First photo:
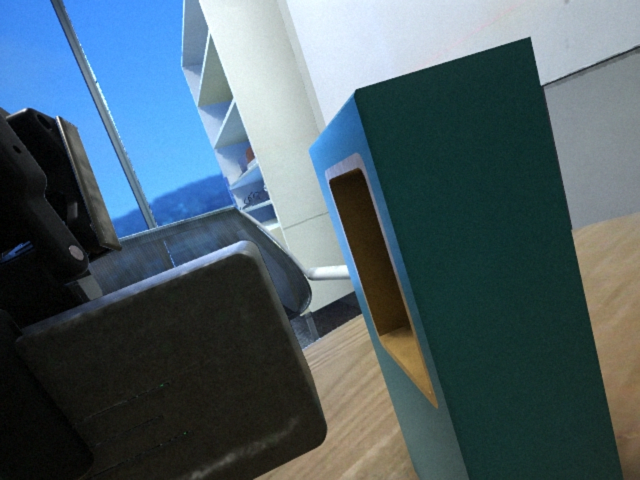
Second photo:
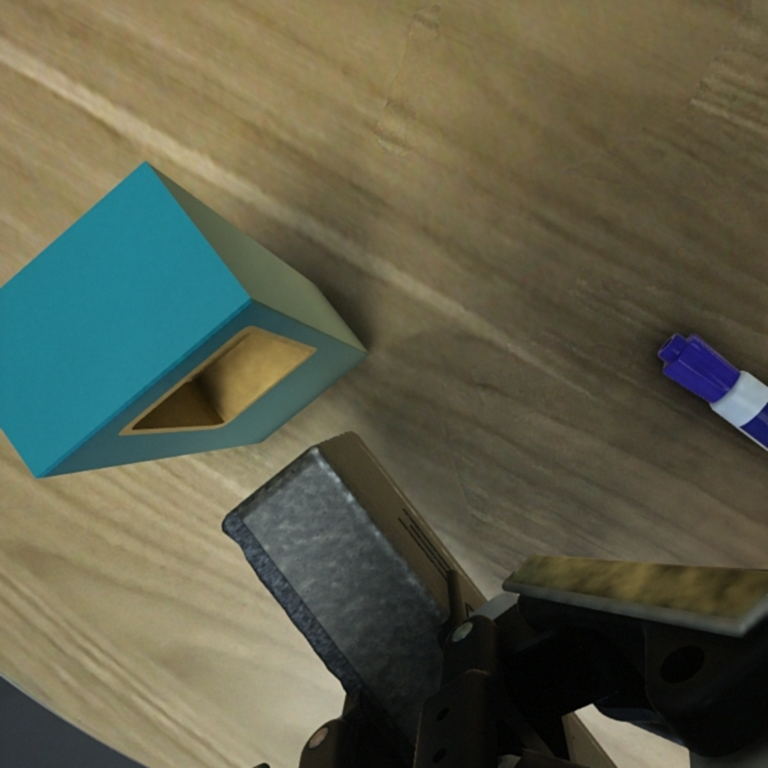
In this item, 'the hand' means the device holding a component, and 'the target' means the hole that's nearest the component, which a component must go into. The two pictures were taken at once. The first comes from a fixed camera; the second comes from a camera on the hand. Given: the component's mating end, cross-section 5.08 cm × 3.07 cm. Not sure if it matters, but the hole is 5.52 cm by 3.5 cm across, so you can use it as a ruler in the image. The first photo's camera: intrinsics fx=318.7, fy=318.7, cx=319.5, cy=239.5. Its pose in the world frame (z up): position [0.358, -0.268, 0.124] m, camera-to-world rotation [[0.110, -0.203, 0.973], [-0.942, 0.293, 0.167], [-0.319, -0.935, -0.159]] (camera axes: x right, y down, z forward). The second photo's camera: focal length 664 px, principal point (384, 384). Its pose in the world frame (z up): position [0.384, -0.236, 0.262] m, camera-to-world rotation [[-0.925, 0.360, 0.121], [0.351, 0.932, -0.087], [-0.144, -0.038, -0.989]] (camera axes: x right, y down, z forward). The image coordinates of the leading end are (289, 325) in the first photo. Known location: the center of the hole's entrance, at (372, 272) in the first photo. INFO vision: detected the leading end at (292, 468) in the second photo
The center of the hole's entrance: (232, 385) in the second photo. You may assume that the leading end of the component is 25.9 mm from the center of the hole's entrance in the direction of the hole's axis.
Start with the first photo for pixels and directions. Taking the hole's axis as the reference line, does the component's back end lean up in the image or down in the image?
Down
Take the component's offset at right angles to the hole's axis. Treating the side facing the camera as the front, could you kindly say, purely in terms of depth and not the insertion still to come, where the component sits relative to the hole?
Behind it
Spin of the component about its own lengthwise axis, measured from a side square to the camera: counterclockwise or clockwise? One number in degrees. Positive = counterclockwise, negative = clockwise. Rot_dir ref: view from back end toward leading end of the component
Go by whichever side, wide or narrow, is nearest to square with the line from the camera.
-21
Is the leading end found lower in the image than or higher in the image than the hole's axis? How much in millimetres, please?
5 mm lower
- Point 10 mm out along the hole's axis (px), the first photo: (338, 286)
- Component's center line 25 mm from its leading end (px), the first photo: (199, 365)
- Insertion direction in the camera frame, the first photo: [0.93, -0.34, 0.13]
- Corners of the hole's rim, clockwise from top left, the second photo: (126, 431), (246, 331), (311, 352), (223, 424)
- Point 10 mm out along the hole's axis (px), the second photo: (255, 416)
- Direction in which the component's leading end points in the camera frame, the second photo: [-0.62, -0.78, 0.08]
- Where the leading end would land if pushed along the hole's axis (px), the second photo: (235, 391)
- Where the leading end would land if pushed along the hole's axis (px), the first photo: (376, 291)
